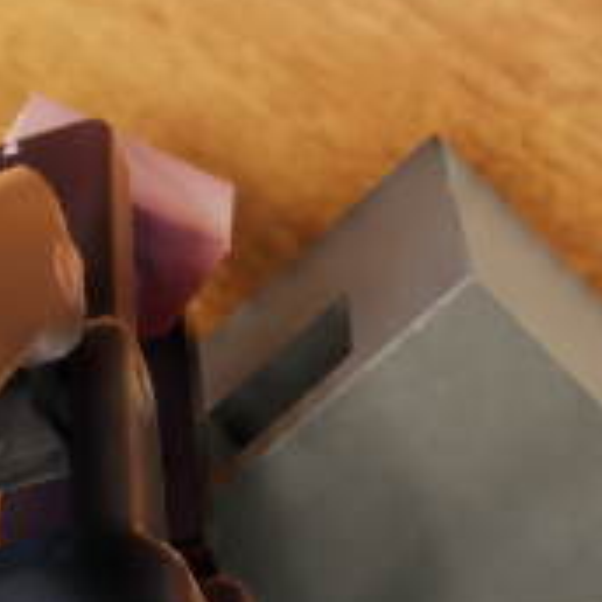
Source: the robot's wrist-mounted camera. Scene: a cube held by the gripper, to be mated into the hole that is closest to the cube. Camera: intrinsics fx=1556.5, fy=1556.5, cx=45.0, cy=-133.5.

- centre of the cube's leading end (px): [178, 290]
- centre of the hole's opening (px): [274, 386]
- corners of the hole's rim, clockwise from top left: [206, 413], [349, 288], [352, 354], [193, 492]
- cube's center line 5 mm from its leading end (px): [142, 267]
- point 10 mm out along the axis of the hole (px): [213, 323]
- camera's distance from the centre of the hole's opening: 19.2 cm
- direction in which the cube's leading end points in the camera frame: [0.84, 0.54, -0.02]

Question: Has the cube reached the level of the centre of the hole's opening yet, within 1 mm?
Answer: no
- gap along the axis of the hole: 15 mm
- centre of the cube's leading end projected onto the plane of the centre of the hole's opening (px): [267, 382]
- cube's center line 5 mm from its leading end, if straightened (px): [148, 259]

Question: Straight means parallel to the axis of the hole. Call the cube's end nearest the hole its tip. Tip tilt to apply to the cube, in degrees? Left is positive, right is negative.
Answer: +13°

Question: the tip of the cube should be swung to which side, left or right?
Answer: left

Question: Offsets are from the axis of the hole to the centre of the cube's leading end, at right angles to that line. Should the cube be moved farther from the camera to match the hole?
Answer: No

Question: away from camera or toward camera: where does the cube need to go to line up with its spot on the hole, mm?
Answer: toward camera, 3 mm

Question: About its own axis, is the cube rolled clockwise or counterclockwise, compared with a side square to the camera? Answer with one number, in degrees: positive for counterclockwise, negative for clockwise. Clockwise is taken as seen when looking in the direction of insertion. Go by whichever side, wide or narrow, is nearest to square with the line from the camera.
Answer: -23
